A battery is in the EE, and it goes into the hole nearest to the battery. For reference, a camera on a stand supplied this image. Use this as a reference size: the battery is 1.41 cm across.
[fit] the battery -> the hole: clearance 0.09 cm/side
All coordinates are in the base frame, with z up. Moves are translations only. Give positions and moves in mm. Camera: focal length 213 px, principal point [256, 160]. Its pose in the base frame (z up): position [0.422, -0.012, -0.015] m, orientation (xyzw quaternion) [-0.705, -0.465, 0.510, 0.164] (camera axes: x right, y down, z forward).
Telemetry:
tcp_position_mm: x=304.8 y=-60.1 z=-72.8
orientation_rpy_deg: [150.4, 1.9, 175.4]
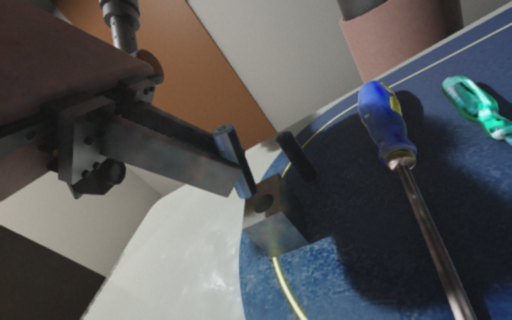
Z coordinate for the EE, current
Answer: -72.8
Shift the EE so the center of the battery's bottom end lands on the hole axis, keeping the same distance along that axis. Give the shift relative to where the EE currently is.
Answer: x=7.8 y=6.6 z=0.0
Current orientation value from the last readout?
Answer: [150.4, 1.9, 175.4]
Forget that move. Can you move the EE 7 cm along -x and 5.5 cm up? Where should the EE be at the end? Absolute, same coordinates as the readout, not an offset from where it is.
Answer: x=234.8 y=-60.1 z=-17.8
